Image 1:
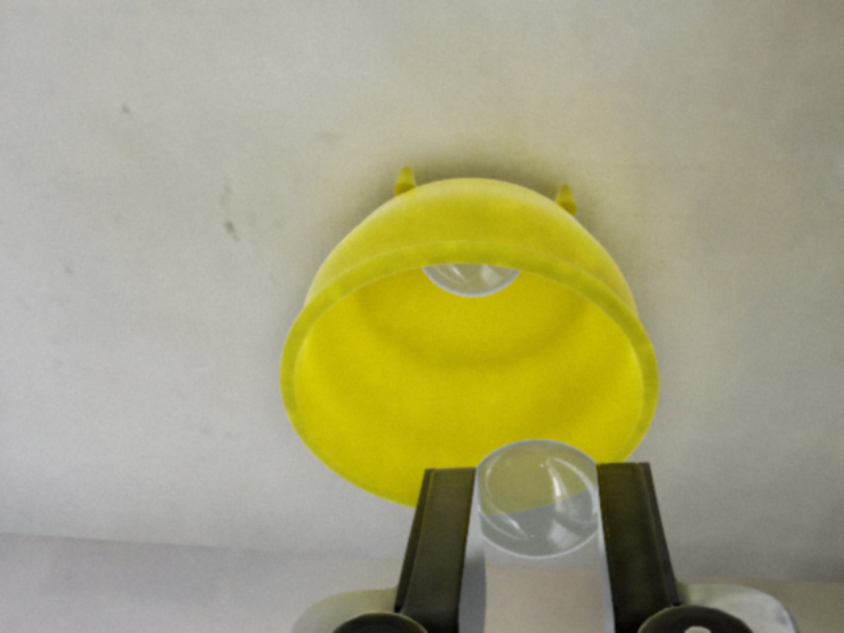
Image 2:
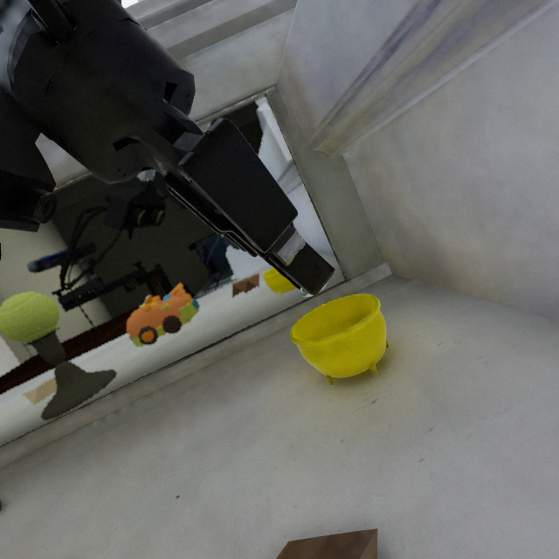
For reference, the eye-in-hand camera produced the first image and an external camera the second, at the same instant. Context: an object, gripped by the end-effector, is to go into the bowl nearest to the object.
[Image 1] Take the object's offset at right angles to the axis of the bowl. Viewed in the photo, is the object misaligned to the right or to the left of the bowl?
Right
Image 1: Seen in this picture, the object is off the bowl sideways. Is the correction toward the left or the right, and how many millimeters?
Toward the left, 10.7 mm
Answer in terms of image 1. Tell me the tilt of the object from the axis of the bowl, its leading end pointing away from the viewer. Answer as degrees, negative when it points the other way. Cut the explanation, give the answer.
8
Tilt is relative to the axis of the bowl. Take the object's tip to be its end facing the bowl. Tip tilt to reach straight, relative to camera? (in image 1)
8° toward the camera.
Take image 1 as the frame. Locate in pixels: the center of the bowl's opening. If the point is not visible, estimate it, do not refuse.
(465, 400)
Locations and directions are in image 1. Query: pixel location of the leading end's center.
(536, 482)
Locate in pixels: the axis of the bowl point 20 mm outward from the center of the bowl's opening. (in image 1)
(461, 504)
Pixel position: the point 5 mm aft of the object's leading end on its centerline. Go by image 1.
(537, 507)
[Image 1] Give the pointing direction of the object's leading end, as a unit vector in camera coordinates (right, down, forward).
[0.08, -0.56, 0.83]
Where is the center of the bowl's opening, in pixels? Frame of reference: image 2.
(332, 316)
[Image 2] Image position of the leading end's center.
(316, 290)
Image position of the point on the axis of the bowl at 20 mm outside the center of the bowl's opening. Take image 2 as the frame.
(319, 287)
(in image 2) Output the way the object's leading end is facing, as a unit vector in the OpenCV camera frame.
[0.54, 0.81, 0.21]
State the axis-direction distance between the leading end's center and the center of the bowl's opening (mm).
16.3 mm
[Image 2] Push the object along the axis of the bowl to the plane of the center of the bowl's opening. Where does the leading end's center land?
(326, 312)
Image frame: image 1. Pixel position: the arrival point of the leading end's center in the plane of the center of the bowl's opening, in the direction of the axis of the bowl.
(534, 399)
